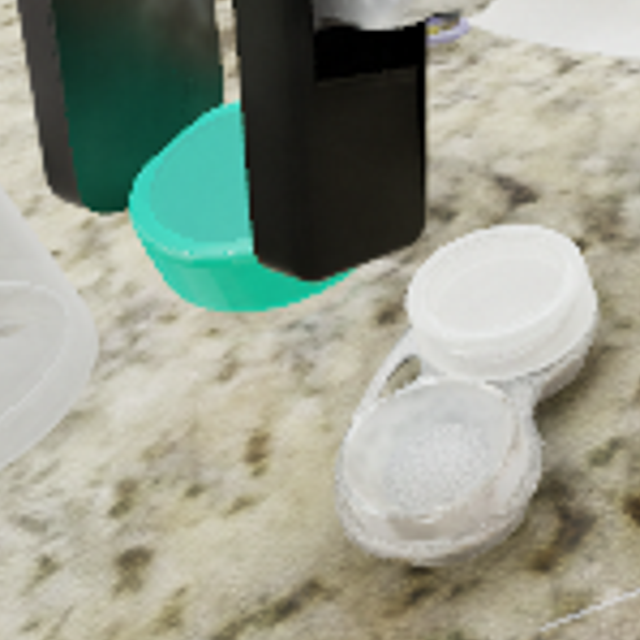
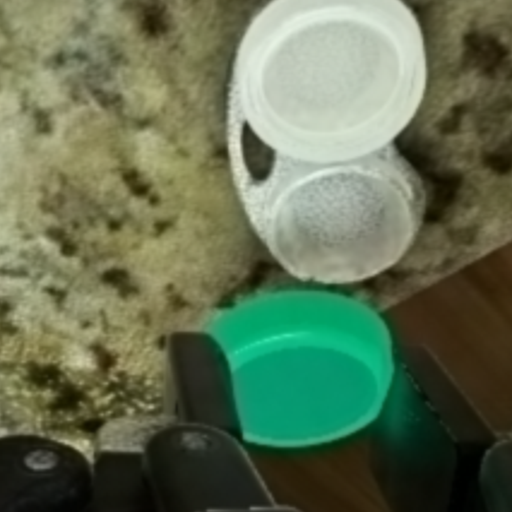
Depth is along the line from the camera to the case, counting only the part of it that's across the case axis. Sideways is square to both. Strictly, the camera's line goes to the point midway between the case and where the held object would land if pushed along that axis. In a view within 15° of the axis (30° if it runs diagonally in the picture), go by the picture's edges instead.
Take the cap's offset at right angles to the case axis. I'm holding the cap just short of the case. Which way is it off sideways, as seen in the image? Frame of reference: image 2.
Left.
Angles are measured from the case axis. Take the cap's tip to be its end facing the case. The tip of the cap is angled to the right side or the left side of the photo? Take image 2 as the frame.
It is angled to the left side.
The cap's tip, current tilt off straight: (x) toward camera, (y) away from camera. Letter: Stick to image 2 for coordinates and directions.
x
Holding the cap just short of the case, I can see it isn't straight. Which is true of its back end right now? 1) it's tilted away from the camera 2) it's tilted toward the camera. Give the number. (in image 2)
1
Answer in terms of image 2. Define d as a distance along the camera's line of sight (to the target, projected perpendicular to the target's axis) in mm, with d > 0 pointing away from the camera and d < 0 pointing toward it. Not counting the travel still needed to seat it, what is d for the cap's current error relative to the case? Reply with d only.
-4
